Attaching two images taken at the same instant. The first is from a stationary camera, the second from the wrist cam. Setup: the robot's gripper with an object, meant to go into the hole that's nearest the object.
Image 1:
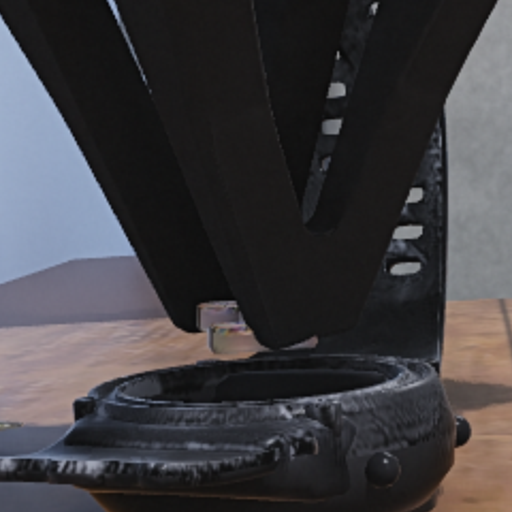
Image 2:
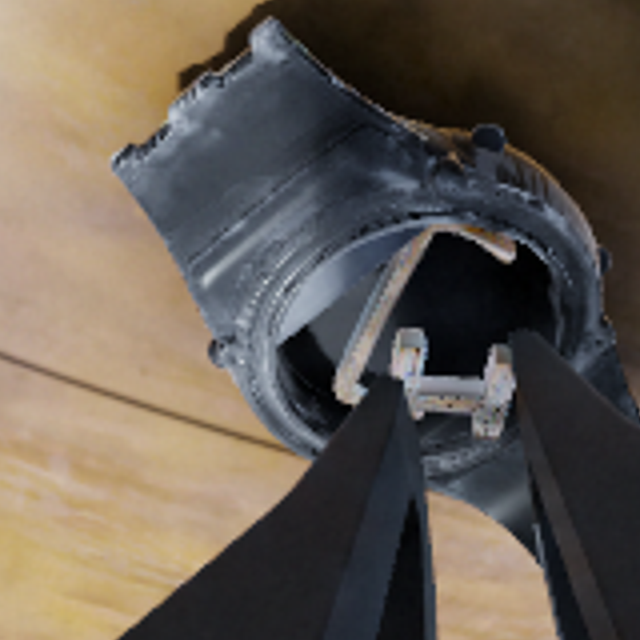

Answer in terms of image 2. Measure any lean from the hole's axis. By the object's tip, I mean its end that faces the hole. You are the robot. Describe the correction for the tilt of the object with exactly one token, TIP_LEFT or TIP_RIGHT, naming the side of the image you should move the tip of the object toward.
TIP_LEFT
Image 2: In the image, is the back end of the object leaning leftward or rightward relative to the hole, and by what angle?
Leftward, 9°
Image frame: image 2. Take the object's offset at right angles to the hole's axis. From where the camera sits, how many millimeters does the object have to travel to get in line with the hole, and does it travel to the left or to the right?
1.7 mm, to the left
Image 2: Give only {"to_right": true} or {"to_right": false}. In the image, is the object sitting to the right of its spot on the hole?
{"to_right": true}
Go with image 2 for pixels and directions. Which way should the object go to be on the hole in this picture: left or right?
left
